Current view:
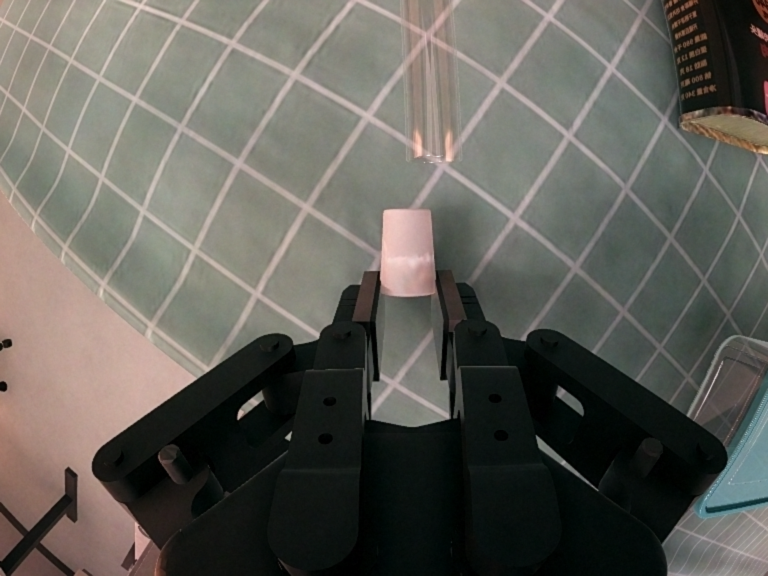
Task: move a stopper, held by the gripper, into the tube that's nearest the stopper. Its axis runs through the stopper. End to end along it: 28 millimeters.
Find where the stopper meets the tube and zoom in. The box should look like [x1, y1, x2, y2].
[280, 120, 510, 350]
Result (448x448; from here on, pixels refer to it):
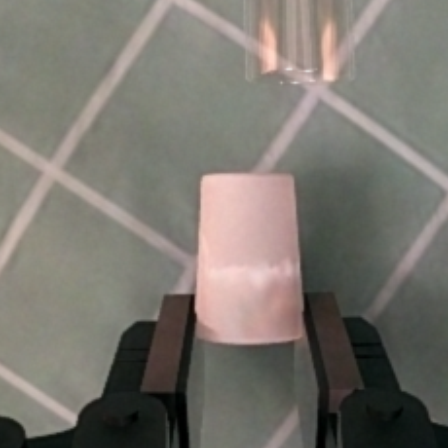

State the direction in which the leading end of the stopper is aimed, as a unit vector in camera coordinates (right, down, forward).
[-0.02, -0.99, -0.17]

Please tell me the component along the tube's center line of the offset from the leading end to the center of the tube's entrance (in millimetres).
17

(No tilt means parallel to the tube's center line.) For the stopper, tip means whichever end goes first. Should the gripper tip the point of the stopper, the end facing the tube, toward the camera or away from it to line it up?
Toward the camera

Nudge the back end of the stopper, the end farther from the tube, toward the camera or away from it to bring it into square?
Away from it

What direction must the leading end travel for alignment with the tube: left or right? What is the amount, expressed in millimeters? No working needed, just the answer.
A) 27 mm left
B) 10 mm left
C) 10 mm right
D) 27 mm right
C

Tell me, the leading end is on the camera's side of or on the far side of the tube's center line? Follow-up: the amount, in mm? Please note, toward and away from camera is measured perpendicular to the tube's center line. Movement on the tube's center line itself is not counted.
Can't tell exactly from this view: probably between 18 mm to the camera's side and 4 mm to the camera's side. I'd look again from closer, or from another side.

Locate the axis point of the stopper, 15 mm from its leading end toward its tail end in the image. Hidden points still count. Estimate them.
[248, 260]

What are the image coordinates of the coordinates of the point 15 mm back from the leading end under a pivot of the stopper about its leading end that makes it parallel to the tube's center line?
[249, 260]

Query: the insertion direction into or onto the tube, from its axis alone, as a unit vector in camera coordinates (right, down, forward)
[-0.03, -0.97, -0.23]

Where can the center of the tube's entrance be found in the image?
[300, 79]

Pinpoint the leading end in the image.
[247, 174]

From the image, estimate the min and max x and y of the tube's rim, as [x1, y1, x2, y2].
[250, 73, 350, 84]

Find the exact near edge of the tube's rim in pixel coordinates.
[302, 73]

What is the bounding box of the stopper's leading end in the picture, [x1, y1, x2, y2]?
[201, 172, 293, 176]

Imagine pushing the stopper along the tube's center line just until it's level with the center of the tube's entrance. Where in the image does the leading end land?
[244, 75]
